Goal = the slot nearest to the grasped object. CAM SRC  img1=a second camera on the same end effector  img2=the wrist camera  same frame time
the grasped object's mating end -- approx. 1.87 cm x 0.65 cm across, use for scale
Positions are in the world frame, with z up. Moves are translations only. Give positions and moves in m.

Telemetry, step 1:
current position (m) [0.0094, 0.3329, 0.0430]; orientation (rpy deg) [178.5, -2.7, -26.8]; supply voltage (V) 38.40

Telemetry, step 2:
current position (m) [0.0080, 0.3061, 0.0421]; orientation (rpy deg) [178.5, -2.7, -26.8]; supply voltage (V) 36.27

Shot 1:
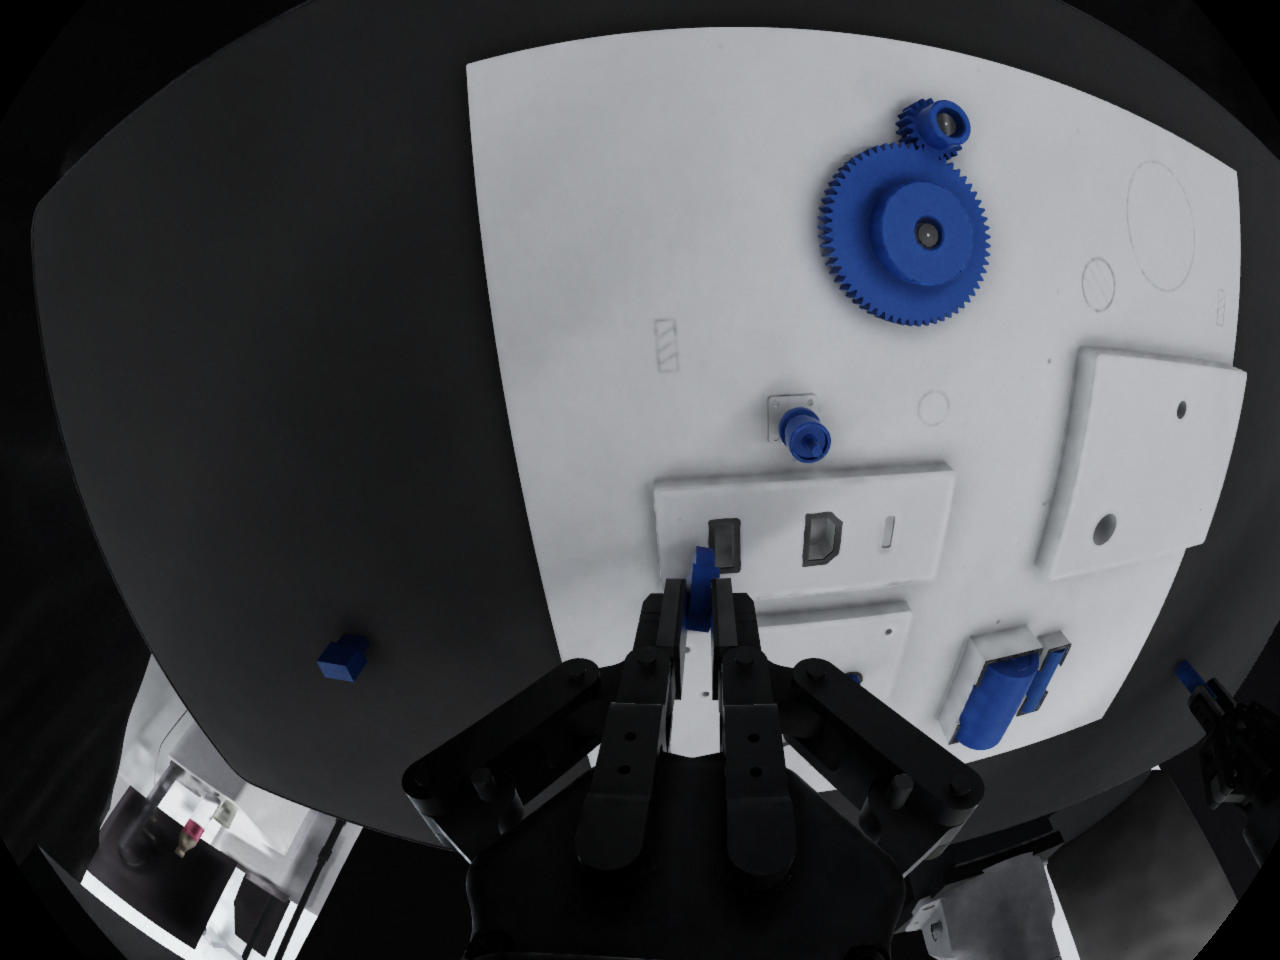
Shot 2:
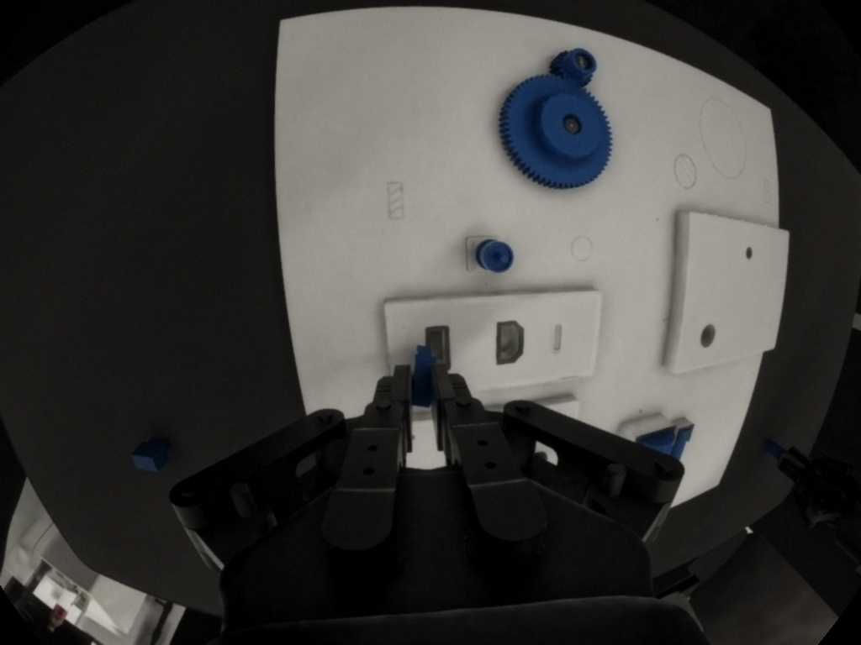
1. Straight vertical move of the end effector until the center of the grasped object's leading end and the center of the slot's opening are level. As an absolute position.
[0.0080, 0.3061, 0.0371]

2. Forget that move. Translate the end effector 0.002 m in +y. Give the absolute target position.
[0.0080, 0.3081, 0.0421]
